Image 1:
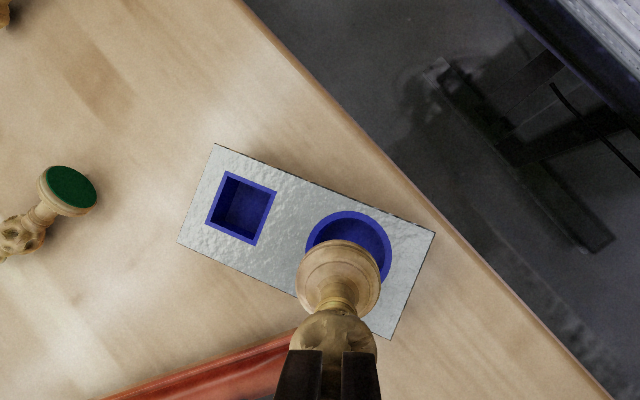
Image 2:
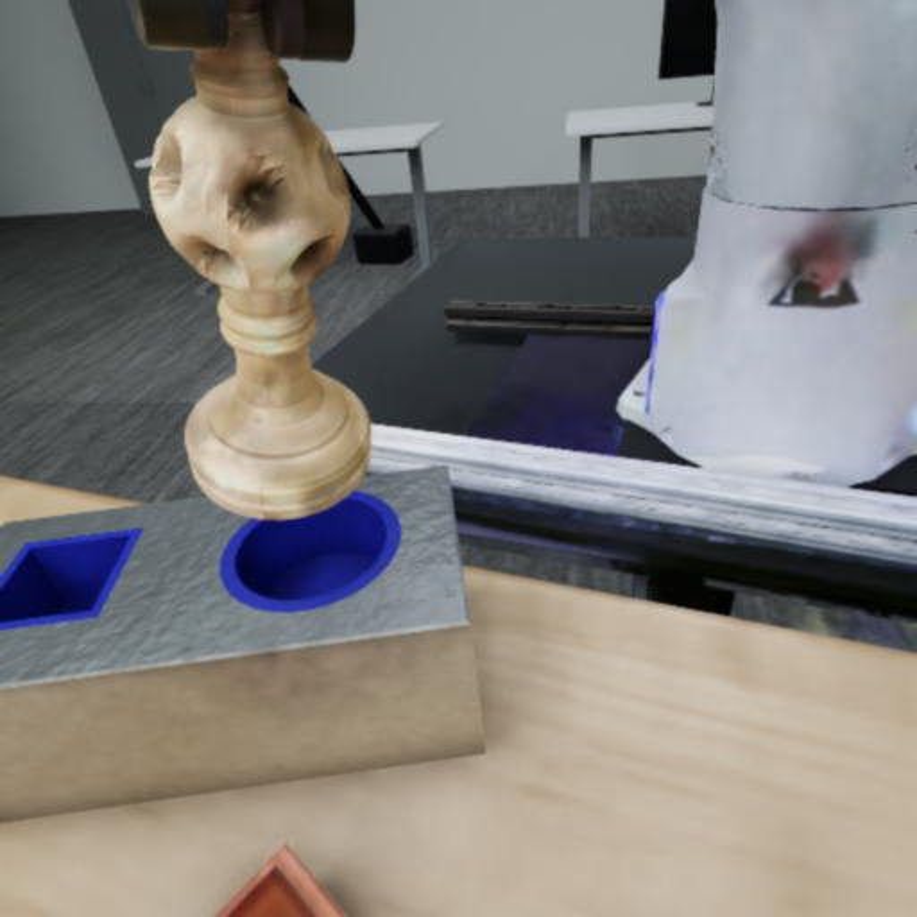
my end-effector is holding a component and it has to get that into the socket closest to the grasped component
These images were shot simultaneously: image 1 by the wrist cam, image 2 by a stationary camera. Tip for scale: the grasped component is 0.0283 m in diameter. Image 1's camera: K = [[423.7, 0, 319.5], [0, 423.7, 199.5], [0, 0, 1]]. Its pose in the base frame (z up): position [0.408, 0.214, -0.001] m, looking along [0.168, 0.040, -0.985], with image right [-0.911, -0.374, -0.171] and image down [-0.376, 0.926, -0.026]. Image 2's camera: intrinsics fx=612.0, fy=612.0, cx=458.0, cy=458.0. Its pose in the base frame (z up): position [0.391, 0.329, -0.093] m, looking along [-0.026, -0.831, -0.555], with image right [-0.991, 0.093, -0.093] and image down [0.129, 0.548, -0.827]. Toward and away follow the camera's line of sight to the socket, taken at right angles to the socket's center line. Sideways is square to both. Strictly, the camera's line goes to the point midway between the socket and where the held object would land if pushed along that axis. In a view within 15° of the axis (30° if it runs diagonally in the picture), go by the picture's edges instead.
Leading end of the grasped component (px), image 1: (338, 277)
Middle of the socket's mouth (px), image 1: (347, 254)
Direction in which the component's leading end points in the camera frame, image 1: [0.06, -0.27, 0.96]
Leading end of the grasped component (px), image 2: (284, 455)
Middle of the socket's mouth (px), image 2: (312, 543)
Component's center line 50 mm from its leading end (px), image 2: (251, 132)
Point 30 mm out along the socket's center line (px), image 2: (271, 408)
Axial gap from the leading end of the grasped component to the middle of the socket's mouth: 23.9 mm
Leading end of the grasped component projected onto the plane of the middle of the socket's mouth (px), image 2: (316, 561)
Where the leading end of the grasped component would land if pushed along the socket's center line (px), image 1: (345, 267)

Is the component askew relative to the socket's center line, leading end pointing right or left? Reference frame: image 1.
Left

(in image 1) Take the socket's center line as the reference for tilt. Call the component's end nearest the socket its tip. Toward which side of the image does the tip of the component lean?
Left

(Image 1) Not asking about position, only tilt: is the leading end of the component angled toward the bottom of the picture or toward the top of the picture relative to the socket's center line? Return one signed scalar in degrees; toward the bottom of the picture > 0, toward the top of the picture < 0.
-17

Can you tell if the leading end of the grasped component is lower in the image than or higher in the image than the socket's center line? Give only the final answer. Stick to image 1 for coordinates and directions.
Lower

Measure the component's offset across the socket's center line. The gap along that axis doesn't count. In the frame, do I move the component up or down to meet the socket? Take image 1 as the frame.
up
